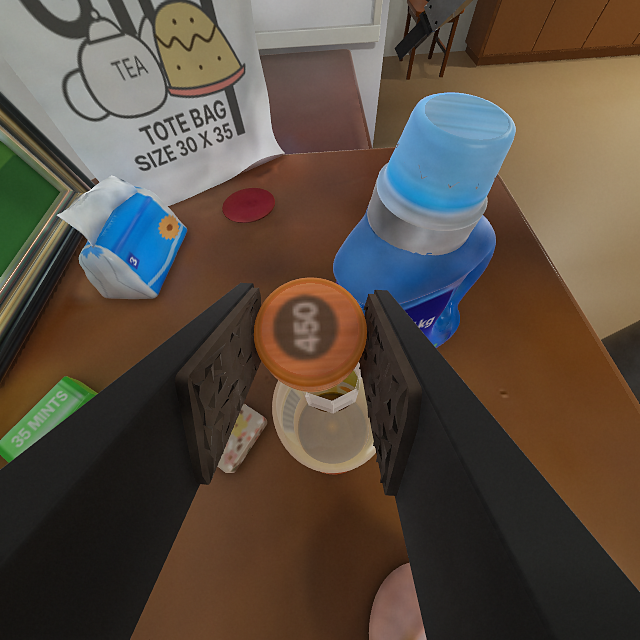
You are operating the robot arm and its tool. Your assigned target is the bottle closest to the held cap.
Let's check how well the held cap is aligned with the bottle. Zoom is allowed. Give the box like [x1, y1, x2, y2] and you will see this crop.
[240, 270, 430, 460]
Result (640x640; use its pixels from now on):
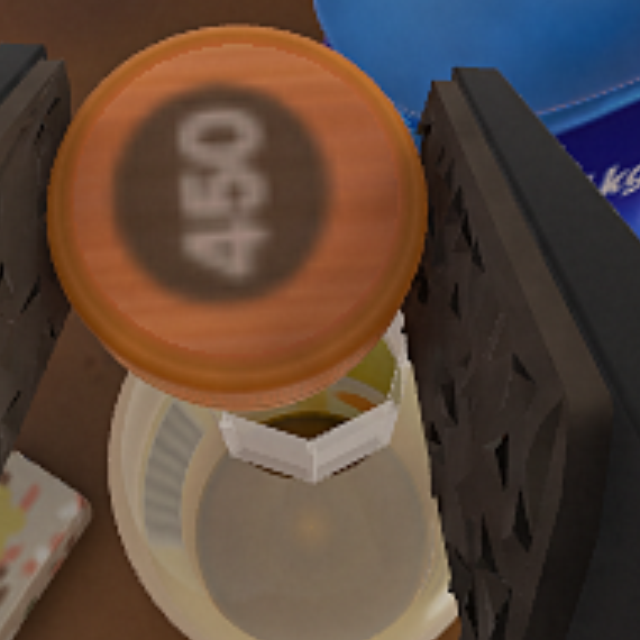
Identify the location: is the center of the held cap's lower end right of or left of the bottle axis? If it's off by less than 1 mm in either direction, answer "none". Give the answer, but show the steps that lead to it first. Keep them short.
Lower end at (243, 245), bottle at (301, 331)
Gap along the axis ≈ 14.4 mm
Pushed straight on, it lands at (252, 299)
Its miss has a component of 44.9 px left
Scale that way ≈ 8.96 px/mm
Offset = 44.9 / 8.96 = 5.0 mm
=> left
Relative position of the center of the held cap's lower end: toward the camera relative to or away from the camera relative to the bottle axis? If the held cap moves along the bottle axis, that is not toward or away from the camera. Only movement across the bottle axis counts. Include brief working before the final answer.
Lower end at (243, 245), bottle at (301, 331)
Gap along the axis ≈ 14.4 mm
Pushed straight on, it lands at (252, 299)
Its miss has a component of 37.9 px away from the camera
Scale that way ≈ 8.5 px/mm
Offset = 37.9 / 8.5 = 4.5 mm
=> away
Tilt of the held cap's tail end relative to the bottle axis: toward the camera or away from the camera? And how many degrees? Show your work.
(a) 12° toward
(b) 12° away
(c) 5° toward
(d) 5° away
Lower end at (243, 245)
10 mm back along its center line: (239, 219)
If it were straight, that would be at (234, 197)
The difference has a component of 20.8 px toward the camera
At about 10.0 px/mm, that's 20.8 / 10.0 = 2.1 mm
Its tail end leans asin(2.1 / 10) = 12° that way, so its lower end points away from the camera
=> a
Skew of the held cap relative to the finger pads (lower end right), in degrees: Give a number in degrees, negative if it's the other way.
+1
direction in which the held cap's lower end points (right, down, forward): [0.00, 0.31, 0.95]
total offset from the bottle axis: 6.7 mm
